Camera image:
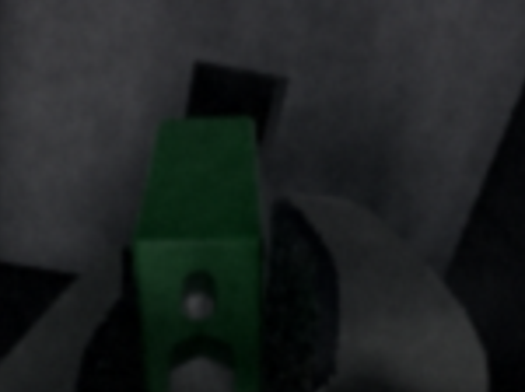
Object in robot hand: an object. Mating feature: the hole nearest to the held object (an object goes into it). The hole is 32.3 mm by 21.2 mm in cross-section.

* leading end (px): (208, 186)
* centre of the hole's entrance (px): (227, 138)
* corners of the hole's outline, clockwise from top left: (193, 59), (290, 77), (258, 209), (170, 193)
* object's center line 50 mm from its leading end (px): (201, 324)
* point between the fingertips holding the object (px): (204, 258)
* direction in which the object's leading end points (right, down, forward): [0.03, -0.54, 0.84]
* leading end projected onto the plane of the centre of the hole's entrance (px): (211, 148)
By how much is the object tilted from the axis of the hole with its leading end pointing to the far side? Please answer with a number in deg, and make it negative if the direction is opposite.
0
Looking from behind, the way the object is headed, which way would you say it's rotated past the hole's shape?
Counterclockwise.
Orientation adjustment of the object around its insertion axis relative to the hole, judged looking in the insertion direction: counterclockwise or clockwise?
clockwise
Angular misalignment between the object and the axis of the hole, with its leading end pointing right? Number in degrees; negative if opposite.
-1
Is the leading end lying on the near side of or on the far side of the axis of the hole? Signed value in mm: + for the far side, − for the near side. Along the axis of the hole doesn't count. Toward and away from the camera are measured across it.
2.6
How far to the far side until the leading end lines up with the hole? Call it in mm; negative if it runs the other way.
-2.6
